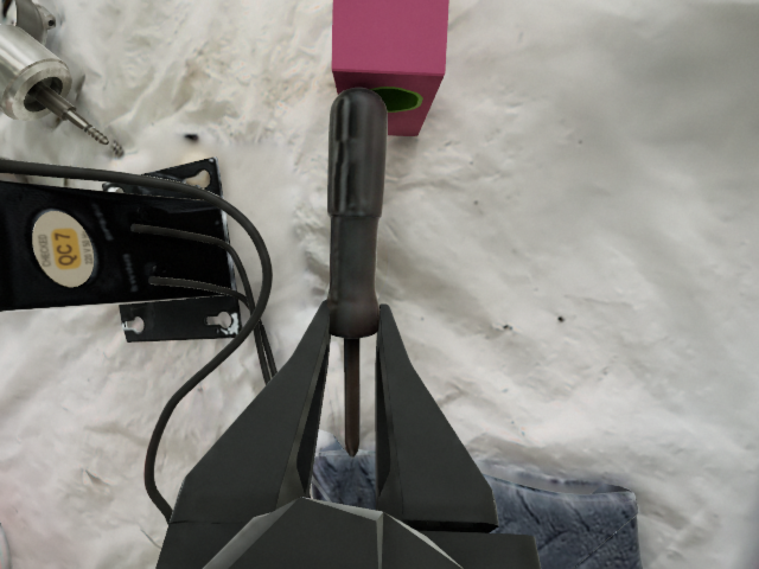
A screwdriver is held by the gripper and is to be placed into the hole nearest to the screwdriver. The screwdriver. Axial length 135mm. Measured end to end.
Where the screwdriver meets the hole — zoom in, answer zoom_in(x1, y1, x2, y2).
zoom_in(180, 0, 580, 400)
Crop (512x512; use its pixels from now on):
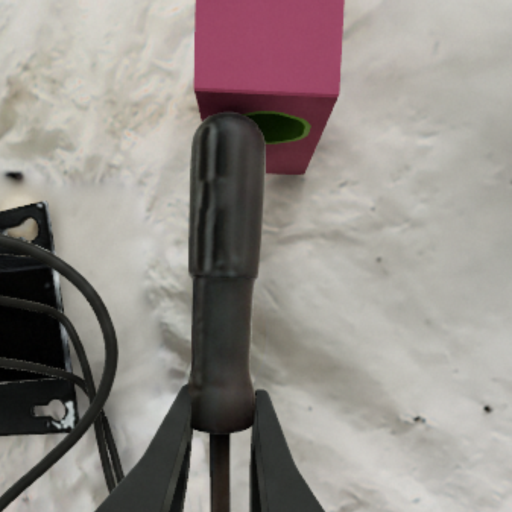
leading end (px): (229, 117)
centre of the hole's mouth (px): (267, 129)
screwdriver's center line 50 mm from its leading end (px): (224, 306)
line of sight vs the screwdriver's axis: 71°
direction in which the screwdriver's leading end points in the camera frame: [0.04, -0.99, -0.14]
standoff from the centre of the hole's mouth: 2.1 mm
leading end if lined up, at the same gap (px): (266, 136)
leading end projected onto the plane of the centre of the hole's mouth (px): (230, 109)
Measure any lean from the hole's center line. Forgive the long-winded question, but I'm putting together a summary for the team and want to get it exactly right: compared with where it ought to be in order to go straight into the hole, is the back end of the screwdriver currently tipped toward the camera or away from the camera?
Away
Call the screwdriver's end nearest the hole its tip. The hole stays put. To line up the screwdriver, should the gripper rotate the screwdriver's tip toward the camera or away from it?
Rotate the tip 2° away from the camera.
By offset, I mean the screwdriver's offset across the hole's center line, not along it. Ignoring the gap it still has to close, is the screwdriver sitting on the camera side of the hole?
Yes
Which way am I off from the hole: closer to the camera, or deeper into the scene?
Closer to the camera.
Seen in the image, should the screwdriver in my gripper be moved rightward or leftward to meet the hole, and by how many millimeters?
Rightward, 10.5 mm
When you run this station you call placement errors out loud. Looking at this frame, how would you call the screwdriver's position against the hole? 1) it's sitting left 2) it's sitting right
1
